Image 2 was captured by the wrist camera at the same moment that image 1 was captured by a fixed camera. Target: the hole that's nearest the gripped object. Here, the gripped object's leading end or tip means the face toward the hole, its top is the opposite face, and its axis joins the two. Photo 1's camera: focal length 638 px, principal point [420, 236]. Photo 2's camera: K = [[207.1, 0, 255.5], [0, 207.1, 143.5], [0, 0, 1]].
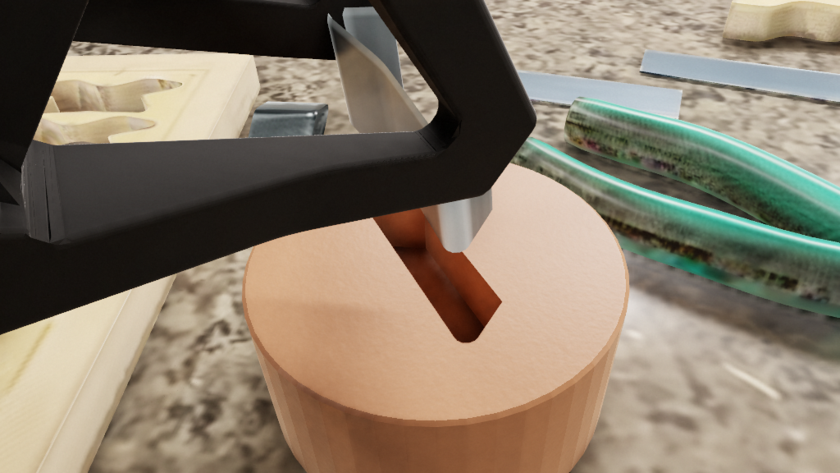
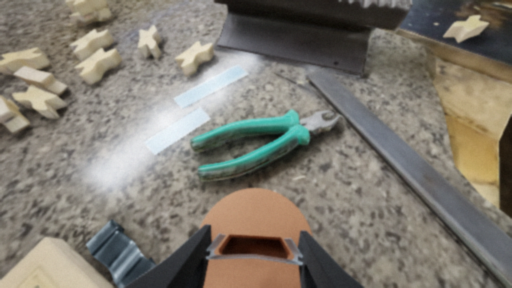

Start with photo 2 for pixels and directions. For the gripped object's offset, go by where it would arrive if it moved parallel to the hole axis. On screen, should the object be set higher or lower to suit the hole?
higher
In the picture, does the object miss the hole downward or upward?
It misses downward in the picture.
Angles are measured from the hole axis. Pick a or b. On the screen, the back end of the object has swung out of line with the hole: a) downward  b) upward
a
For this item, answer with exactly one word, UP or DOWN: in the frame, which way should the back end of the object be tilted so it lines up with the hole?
UP
